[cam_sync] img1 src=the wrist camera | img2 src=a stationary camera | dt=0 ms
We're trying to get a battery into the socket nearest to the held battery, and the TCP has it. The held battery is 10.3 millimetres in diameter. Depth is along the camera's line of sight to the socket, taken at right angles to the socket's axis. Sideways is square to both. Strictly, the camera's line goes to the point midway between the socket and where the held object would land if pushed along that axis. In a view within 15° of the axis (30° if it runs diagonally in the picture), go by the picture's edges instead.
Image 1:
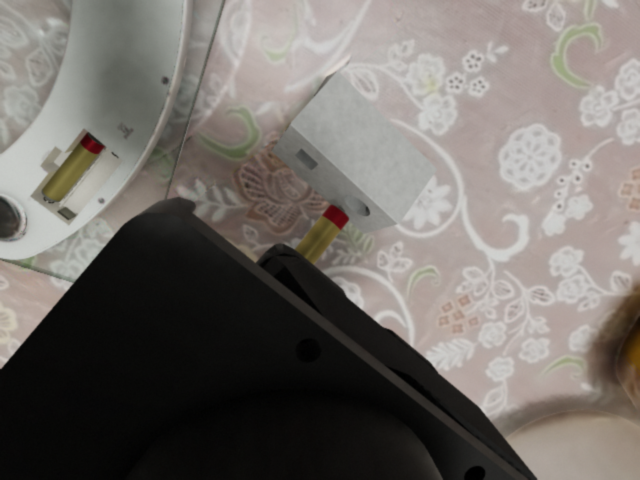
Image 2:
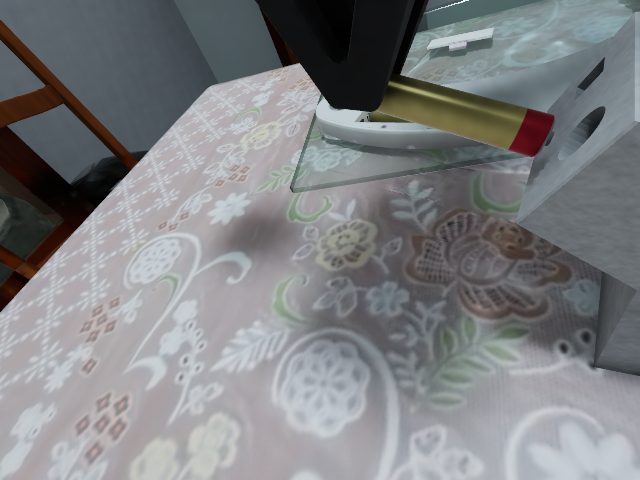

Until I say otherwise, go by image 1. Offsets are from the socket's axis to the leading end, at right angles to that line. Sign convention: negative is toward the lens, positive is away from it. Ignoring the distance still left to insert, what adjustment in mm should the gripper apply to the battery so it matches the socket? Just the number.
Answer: -4.7
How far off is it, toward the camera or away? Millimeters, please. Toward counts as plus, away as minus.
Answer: -4.7 mm
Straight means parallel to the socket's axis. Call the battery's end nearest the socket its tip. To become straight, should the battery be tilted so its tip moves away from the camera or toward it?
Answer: It should be tilted so its tip moves away from the camera.
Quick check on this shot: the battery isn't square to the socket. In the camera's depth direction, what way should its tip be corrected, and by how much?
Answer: Away from the camera, 12°
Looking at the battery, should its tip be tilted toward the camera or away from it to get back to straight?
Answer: away
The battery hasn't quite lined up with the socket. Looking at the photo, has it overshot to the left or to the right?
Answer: It has overshot to the left.
